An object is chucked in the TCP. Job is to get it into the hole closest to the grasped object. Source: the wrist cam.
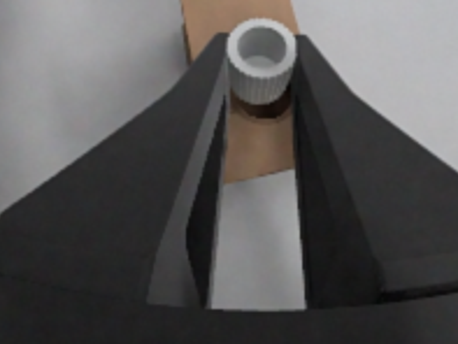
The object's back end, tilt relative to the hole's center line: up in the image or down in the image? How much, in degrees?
18° up

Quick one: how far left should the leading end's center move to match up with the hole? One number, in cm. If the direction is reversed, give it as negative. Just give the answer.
-0.21

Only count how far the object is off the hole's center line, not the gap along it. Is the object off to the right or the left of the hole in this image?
The left
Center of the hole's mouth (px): (265, 88)
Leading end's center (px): (258, 80)
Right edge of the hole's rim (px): (296, 88)
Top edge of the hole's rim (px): (265, 59)
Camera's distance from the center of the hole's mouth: 13.3 cm

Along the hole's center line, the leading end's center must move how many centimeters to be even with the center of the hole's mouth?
Unclear when looking along the axis: probably 0.70 to 2.20 cm. A side view would help.
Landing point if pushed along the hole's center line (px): (257, 86)
